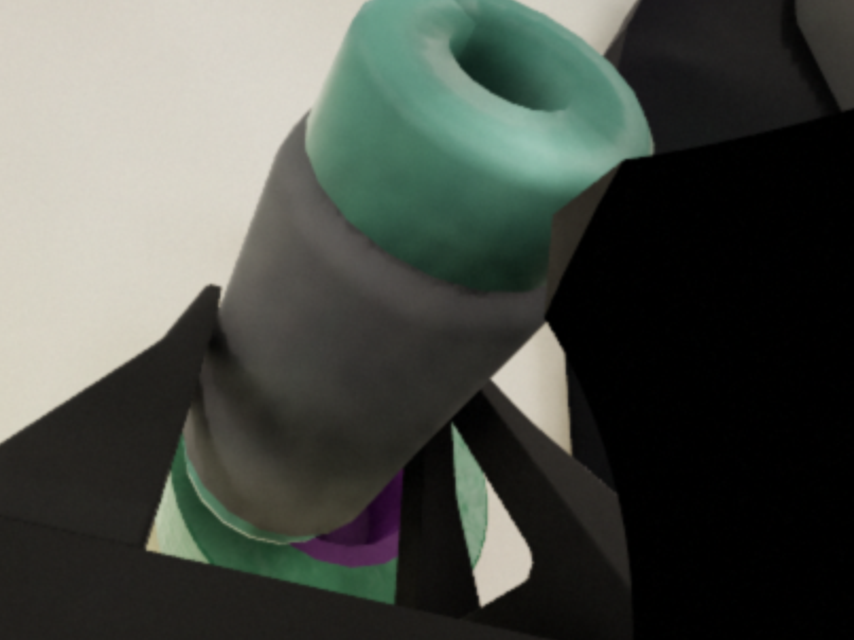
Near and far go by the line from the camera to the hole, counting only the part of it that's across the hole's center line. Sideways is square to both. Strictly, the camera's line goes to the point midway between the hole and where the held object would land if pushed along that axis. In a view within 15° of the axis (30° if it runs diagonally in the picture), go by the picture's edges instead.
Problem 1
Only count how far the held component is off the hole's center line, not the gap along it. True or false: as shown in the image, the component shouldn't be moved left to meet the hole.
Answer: True
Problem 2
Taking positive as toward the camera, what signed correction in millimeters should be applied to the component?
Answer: -20.2 mm
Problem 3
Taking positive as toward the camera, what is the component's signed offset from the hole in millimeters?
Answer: +20.2 mm
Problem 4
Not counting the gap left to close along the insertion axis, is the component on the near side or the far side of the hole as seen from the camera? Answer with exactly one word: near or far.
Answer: near
